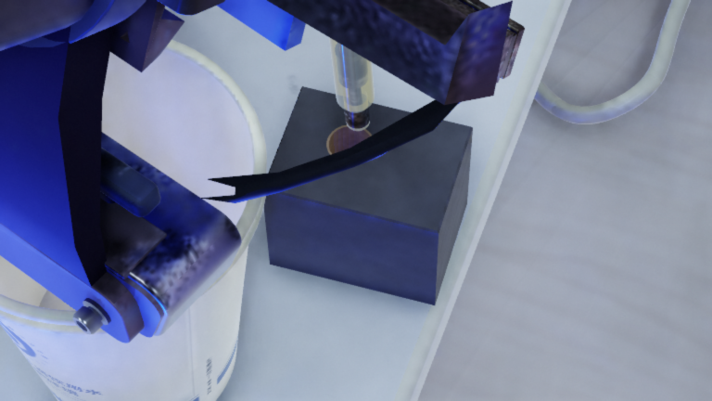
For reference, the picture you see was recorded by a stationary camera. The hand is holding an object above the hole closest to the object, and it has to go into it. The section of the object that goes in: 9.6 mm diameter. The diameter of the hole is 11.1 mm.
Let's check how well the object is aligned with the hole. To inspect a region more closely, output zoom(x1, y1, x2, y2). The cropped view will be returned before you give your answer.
zoom(270, 30, 430, 190)
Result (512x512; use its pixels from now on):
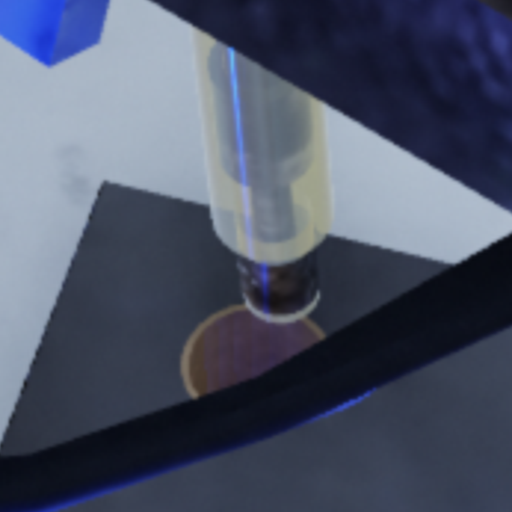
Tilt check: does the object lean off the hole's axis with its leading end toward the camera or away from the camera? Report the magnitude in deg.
0°
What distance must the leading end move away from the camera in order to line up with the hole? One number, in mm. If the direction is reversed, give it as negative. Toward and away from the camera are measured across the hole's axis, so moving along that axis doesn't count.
-6
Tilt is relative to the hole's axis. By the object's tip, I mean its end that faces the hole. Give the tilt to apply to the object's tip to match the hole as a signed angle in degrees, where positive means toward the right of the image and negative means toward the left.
-3°
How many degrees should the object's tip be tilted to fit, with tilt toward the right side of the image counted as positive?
-3°
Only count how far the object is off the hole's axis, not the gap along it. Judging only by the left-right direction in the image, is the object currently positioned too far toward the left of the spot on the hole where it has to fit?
No
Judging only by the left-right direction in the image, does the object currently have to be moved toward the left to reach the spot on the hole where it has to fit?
Yes
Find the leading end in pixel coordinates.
(281, 292)
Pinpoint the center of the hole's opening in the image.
(257, 365)
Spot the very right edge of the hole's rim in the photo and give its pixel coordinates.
(327, 363)
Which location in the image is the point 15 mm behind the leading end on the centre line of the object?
(270, 182)
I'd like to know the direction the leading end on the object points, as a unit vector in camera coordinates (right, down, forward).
[0.06, 0.53, 0.84]
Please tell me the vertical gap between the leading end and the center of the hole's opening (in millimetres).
2
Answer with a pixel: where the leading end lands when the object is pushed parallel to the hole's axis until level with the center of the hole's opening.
(282, 306)
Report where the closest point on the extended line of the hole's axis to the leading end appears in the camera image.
(257, 351)
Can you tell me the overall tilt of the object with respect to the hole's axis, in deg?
3
